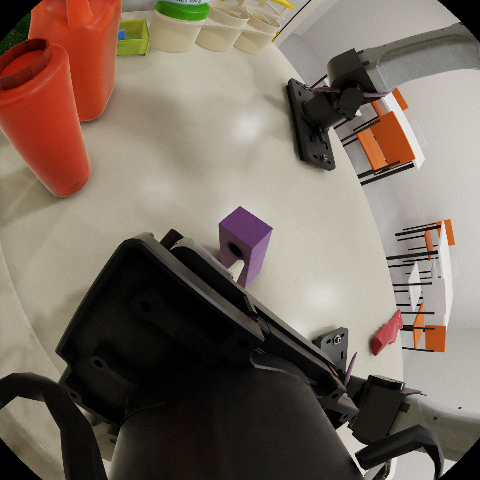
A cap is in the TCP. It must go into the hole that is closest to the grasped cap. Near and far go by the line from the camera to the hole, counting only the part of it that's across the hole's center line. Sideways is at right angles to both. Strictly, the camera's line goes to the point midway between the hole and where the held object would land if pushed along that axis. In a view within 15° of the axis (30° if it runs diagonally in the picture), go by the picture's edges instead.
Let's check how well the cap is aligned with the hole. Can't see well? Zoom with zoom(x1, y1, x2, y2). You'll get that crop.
zoom(170, 210, 270, 310)
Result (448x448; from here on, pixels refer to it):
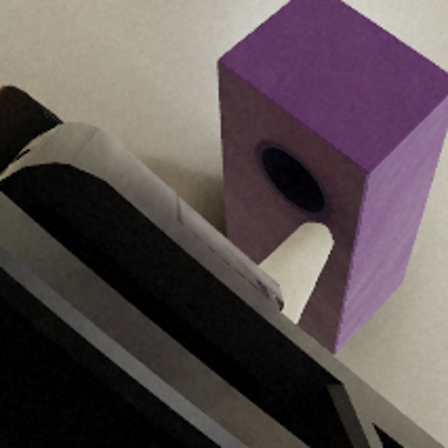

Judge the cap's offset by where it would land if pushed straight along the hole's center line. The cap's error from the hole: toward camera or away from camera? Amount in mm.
Toward camera, 4.1 mm.

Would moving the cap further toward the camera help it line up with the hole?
No

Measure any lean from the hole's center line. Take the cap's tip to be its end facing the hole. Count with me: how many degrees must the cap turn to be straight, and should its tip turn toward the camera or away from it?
17 degrees, toward the camera.

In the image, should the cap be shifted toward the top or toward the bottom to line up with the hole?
Toward the top

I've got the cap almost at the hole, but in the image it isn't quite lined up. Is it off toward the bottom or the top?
bottom

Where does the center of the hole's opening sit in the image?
(292, 180)

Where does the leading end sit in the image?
(321, 229)

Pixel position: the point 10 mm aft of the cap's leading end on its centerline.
(294, 266)

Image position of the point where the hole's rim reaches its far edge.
(281, 192)

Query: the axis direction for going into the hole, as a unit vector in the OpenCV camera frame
[0.66, -0.61, 0.45]

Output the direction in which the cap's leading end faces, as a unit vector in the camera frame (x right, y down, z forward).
[0.45, -0.56, 0.69]

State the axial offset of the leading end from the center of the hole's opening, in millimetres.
4.3 mm

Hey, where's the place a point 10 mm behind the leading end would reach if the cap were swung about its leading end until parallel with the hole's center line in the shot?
(283, 267)

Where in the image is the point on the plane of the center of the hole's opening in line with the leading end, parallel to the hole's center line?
(337, 213)

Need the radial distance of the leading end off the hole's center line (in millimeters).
10.6 mm
